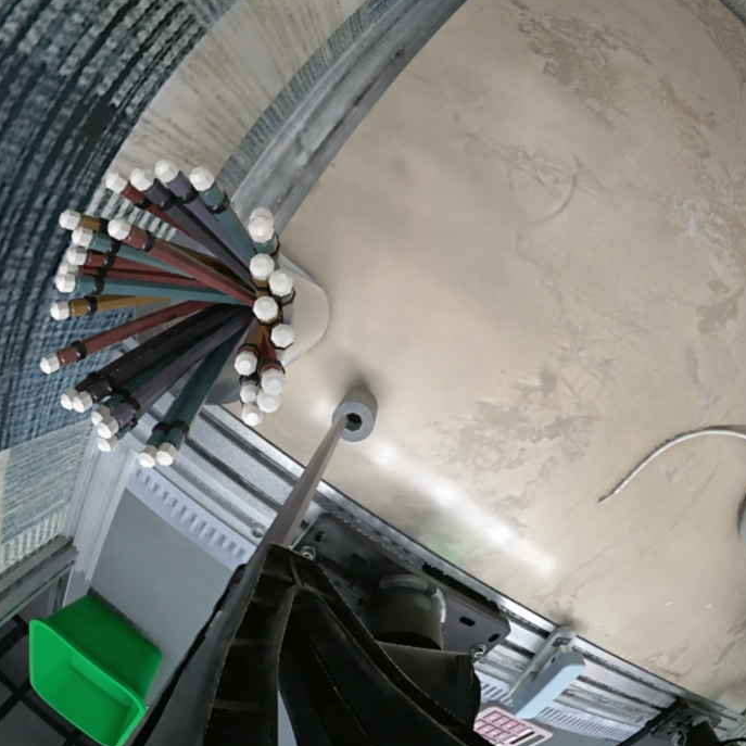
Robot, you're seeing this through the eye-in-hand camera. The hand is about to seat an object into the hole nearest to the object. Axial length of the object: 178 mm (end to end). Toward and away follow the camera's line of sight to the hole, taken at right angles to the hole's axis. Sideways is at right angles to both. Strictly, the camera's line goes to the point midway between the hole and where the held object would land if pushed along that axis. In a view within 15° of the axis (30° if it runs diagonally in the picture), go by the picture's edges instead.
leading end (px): [341, 421]
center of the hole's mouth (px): [352, 421]
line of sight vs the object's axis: 14.0 degrees
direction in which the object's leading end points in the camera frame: [0.11, -0.15, 0.98]
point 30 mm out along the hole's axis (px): [346, 436]
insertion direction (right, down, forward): [0.14, -0.20, 0.97]
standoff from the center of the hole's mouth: 19 mm
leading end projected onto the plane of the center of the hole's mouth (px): [345, 413]
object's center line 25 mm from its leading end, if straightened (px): [333, 433]
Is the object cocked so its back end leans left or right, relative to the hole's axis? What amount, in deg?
0.6 degrees right
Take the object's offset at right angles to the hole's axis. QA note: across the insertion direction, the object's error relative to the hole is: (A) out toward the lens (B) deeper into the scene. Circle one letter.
A
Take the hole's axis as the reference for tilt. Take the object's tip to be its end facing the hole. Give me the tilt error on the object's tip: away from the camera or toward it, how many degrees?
Away from the camera, 3.7°
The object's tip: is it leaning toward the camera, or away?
away
